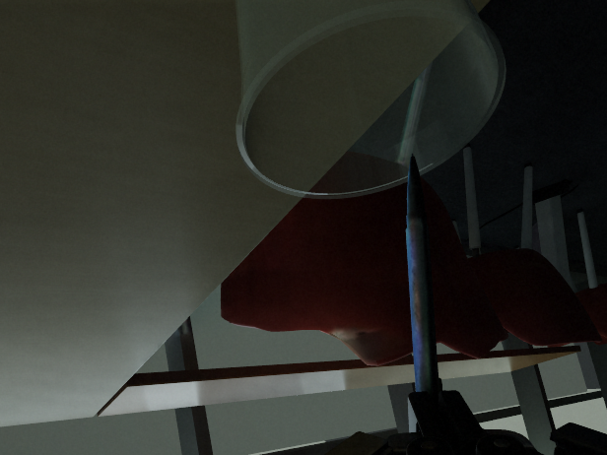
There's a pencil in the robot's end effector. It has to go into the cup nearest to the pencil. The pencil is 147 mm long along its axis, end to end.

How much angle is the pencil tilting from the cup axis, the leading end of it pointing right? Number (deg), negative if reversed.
10
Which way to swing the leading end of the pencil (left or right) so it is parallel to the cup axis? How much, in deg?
left, 10°
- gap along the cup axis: 2.4 mm
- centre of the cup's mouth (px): [369, 127]
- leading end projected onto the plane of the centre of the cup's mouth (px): [410, 148]
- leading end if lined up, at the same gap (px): [371, 133]
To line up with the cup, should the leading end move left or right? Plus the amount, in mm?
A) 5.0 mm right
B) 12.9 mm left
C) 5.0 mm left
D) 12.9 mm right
B
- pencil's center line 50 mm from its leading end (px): [419, 275]
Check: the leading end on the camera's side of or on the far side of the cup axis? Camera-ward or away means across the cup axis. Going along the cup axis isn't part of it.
far side
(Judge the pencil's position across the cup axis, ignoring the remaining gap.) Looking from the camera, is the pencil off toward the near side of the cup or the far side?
Far side
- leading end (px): [412, 153]
